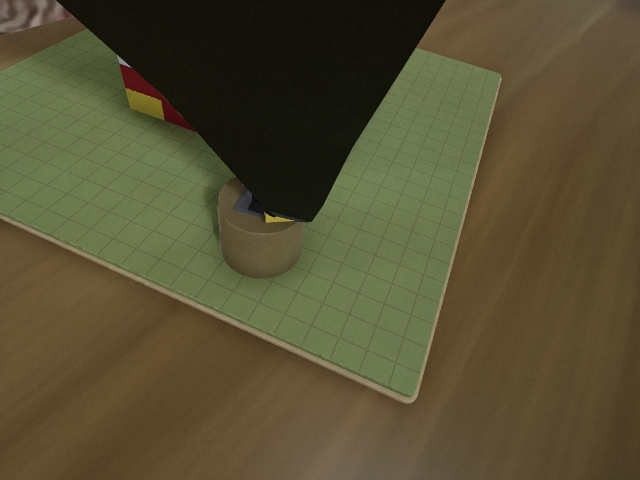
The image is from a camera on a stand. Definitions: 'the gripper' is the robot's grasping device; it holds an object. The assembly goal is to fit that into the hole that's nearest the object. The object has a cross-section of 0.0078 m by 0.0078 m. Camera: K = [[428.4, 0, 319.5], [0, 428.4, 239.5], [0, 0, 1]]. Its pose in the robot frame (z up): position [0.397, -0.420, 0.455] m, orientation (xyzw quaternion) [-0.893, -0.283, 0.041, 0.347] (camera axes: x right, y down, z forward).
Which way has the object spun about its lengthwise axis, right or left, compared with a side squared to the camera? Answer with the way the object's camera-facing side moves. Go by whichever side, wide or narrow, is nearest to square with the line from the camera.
right

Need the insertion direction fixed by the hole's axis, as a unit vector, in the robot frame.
[0.00, 0.00, -1.00]

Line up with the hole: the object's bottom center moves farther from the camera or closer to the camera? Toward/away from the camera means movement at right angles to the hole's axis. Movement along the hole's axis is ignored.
farther

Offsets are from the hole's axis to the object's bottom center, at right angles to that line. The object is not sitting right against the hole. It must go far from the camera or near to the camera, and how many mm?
Far from the camera, by 5.9 mm.

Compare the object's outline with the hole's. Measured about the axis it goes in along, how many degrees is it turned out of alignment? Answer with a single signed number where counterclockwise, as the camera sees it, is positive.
+26.1 degrees

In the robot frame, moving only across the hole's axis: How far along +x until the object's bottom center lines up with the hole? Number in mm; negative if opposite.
-7.0

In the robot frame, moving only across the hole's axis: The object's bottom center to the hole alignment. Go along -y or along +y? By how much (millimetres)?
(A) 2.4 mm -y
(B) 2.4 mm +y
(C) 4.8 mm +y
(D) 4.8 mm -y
B

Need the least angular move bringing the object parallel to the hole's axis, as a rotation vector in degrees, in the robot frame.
[1, 0, 0]

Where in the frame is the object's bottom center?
(278, 210)

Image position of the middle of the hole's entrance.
(263, 200)

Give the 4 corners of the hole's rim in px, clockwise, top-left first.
(252, 183), (286, 192), (274, 217), (238, 207)

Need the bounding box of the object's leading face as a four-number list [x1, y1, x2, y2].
[262, 200, 295, 222]

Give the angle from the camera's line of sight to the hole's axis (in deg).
45.3 degrees

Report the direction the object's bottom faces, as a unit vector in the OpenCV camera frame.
[-0.13, 0.65, 0.75]

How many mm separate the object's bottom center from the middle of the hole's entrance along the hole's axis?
2.2 mm

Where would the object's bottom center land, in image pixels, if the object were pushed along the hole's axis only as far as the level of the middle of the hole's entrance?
(278, 216)

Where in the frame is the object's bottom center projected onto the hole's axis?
(263, 194)
